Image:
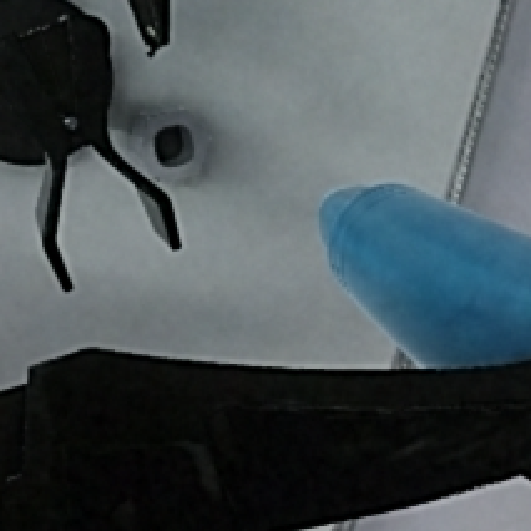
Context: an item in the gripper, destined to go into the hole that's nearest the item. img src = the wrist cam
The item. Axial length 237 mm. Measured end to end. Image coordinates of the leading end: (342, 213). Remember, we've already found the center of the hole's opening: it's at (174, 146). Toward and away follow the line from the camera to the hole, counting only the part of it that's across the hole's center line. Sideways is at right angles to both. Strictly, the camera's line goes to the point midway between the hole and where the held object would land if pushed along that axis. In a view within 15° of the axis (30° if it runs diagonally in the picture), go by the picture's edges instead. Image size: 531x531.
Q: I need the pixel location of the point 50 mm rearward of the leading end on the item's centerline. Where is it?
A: (410, 260)
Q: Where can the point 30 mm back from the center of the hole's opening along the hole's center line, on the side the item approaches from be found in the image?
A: (187, 152)
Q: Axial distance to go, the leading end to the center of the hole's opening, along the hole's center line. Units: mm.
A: Unclear at this size: probably 225 to 270 mm. A closer look would settle it.
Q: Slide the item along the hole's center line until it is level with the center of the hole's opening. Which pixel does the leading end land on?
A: (158, 134)
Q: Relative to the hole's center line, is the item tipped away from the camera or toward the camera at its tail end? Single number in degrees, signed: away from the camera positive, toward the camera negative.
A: -8.4
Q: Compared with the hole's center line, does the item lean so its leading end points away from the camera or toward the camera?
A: Away
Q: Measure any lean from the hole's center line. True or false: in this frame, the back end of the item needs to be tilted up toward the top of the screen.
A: True
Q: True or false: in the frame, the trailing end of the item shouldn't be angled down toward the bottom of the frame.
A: True
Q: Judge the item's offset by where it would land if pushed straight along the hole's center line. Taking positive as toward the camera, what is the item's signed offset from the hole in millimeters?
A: +13 mm
